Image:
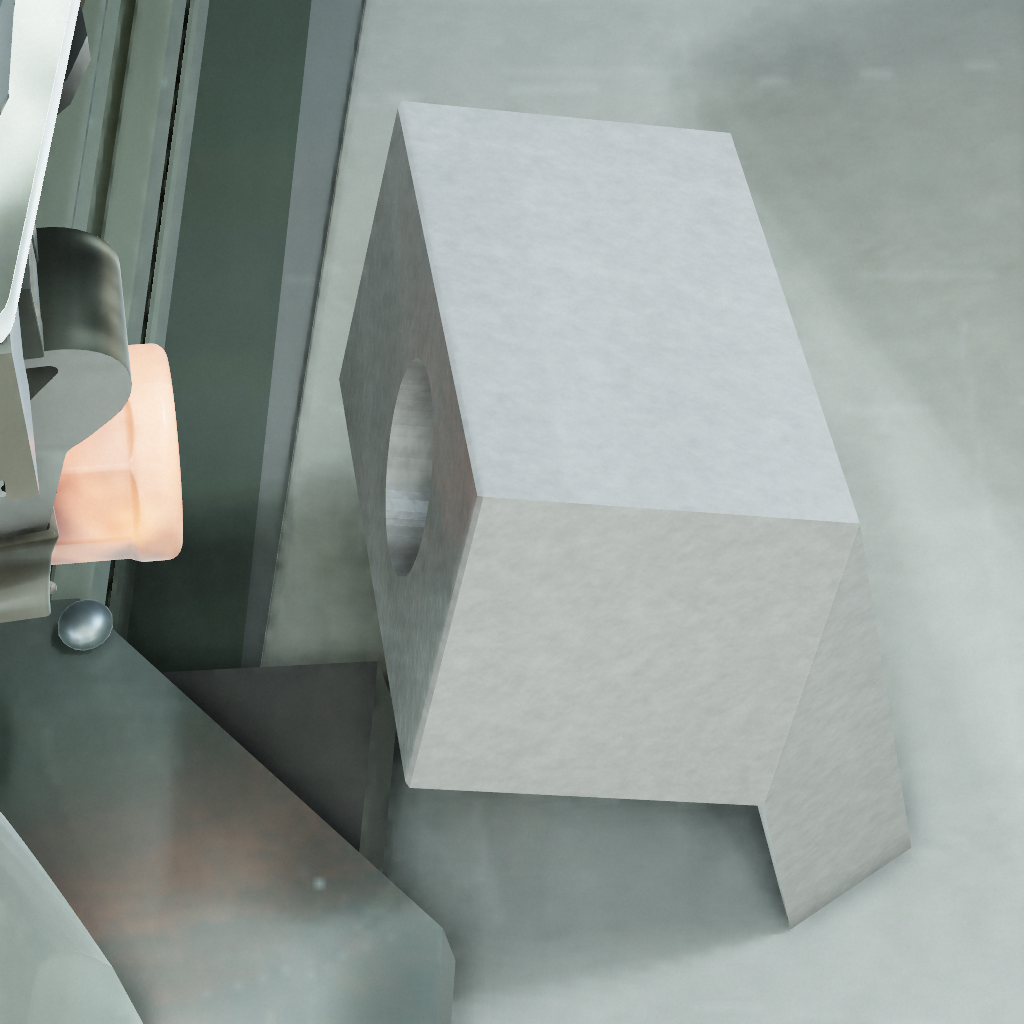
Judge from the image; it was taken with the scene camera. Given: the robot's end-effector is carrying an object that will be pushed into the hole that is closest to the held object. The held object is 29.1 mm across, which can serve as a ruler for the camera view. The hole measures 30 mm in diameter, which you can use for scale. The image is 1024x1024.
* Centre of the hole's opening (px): (408, 468)
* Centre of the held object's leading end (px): (173, 450)
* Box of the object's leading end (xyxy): [163, 343, 184, 557]
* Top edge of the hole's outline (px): (416, 358)
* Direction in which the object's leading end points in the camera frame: [0.99, -0.08, 0.15]
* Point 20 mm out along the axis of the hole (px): (263, 457)
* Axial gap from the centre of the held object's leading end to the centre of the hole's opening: 32.2 mm
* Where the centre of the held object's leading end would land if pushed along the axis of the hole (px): (408, 467)

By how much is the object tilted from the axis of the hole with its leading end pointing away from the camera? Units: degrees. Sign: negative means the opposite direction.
-5

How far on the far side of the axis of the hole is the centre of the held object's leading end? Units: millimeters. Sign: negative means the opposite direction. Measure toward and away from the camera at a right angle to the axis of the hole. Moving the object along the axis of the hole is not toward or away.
0.0

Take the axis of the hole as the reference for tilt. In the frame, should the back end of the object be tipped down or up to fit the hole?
up

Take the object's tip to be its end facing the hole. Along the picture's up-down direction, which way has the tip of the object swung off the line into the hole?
Upward
